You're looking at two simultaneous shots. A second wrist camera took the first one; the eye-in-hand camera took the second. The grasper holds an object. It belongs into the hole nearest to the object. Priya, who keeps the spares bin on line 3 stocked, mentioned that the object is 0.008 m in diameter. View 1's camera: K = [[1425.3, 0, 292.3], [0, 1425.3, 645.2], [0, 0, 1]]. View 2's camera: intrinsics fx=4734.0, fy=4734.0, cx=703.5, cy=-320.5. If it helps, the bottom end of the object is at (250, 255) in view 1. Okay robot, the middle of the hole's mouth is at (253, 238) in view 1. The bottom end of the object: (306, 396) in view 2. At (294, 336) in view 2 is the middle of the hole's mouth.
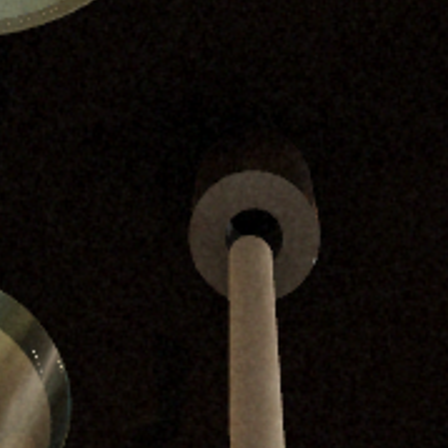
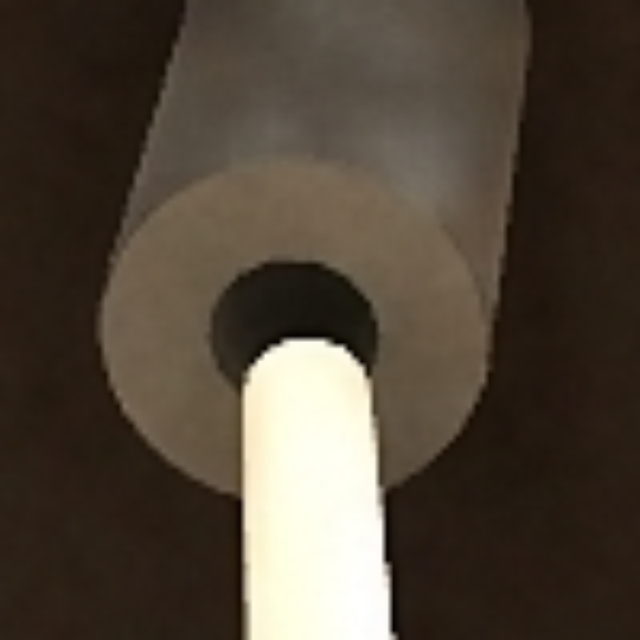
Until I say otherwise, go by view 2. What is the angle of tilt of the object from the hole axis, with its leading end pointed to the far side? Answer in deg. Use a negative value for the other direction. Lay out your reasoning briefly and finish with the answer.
If it were straight, the object would be seen about 29° from end-on
It's seen about 24° from end-on
Its rear end leans 29 - 24 = 5° to the near side, so its leading end points to the far side
Answer: +5
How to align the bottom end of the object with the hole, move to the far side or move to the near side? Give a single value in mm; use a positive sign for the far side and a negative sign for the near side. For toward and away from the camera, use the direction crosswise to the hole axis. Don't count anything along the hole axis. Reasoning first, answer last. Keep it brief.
View 2: leading end at (306, 396), hole at (294, 336)
View 1: leading end at (250, 255), hole at (253, 238)
Let g be the gap along the axis, d the offset away from view 2's camera, and s the offset to the right in view 2
s ≈ 1.5 mm
In view 2 it looks 3.5 mm out along the axis: 0.47 g + 0.88 d = 3.5
In view 1 it looks 3.2 mm out along the axis: 0.22 g - 0.62 d + 0.75 s = 3.2
Solving: g = 8.2 mm, d = -0.4 mm
Answer: +0.4
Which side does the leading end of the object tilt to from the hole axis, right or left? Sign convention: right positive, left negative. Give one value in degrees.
-6
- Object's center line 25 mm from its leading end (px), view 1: (252, 311)
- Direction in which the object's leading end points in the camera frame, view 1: [-0.04, -0.60, 0.80]
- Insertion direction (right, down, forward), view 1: [-0.02, -0.48, 0.88]
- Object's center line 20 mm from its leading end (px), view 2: (314, 533)
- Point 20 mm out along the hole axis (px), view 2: (261, 490)
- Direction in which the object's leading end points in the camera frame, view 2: [-0.10, -0.26, 0.96]
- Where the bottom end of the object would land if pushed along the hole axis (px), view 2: (318, 336)
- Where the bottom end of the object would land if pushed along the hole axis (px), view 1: (250, 245)
